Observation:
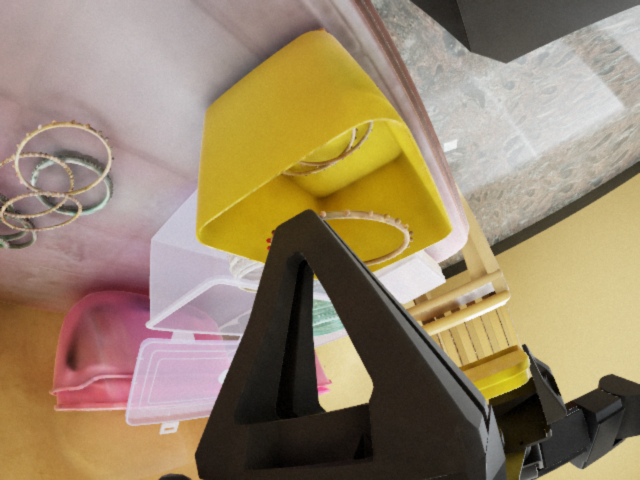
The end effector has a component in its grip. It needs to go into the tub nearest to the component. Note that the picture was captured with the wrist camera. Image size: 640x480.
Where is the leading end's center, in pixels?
(340, 243)
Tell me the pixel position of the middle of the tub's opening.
(356, 235)
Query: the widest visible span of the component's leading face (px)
145
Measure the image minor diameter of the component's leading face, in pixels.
58
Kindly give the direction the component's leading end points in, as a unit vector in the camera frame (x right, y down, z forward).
[-0.03, -0.92, 0.39]
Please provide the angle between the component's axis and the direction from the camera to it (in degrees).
68
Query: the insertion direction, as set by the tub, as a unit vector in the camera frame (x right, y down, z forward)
[-0.26, -0.87, 0.42]
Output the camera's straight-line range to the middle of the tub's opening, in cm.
14.0 cm
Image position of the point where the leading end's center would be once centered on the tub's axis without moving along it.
(361, 250)
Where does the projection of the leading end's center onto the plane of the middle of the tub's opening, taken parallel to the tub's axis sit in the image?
(334, 226)
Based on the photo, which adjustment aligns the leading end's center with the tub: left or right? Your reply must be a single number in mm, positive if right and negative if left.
+7.7
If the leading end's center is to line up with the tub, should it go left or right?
Right
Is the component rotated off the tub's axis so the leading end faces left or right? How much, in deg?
14 degrees right
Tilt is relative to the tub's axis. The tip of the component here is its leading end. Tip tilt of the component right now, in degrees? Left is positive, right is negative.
-14°
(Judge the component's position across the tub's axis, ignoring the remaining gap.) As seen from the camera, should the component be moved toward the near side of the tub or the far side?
far
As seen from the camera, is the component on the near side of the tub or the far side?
near
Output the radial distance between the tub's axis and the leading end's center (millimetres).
17.8
